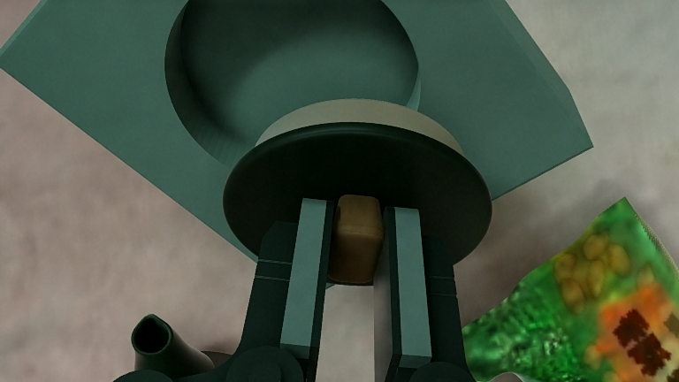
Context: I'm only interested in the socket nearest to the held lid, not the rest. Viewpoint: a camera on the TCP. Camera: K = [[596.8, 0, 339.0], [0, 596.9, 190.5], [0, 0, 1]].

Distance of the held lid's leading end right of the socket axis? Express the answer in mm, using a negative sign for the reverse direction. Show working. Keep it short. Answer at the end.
Leading end at (358, 175), socket at (292, 90)
Gap along the axis ≈ 20.2 mm
Pushed straight in, it lands at (361, 127)
Its miss has a component of 74.4 px right
Scale that way ≈ 3.83 px/mm
Offset = 74.4 / 3.83 = 19.4 mm
Final answer: 19.4

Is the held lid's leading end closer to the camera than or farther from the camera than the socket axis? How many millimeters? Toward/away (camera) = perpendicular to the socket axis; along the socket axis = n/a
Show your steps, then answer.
Leading end at (358, 175), socket at (292, 90)
Gap along the axis ≈ 20.2 mm
Pushed straight in, it lands at (361, 127)
Its miss has a component of 25.5 px farther from the camera
Scale that way ≈ 3.25 px/mm
Offset = 25.5 / 3.25 = 7.8 mm
Final answer: Farther, 7.8 mm

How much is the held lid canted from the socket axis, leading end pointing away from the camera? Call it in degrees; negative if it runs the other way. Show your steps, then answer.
If it were straight, the held lid would be seen about 39° from end-on
It's seen about 51° from end-on
Its tail end leans 51 - 39 = 12° farther from the camera, so its leading end points closer to the camera
Final answer: -12

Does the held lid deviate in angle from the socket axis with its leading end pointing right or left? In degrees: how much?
Left, 2 degrees

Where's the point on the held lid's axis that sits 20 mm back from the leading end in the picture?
(354, 245)

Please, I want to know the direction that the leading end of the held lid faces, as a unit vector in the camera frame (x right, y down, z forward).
[0.06, -0.79, 0.61]

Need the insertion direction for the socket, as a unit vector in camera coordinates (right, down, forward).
[0.07, -0.64, 0.76]

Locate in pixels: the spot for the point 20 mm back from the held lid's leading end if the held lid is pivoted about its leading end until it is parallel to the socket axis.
(353, 233)
